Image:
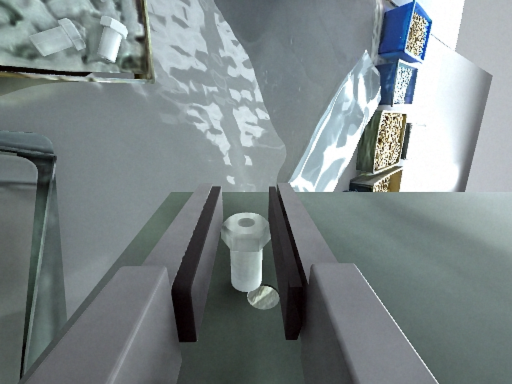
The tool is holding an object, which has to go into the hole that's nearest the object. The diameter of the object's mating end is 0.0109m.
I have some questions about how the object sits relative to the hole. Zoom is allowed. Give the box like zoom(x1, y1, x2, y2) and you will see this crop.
zoom(170, 180, 330, 340)
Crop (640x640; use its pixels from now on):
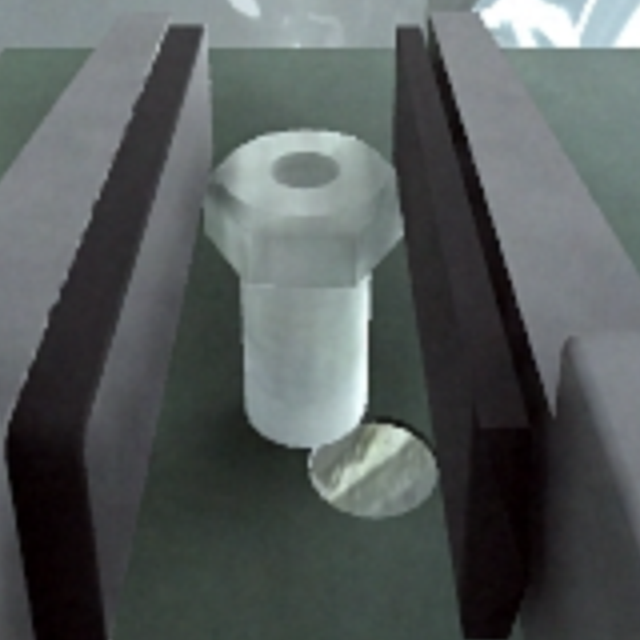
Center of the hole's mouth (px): (373, 464)
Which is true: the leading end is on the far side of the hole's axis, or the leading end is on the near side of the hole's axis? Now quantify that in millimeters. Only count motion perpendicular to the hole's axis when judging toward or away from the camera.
Far side, 4.9 mm
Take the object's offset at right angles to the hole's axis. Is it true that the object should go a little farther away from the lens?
No
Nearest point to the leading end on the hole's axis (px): (374, 448)
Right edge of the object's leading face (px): (366, 406)
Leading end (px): (305, 406)
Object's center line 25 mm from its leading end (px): (305, 169)
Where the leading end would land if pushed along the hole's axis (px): (306, 421)
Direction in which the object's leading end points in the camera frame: [-0.01, 0.92, 0.40]
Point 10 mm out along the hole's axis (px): (375, 374)
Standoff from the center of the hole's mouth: 1.9 mm
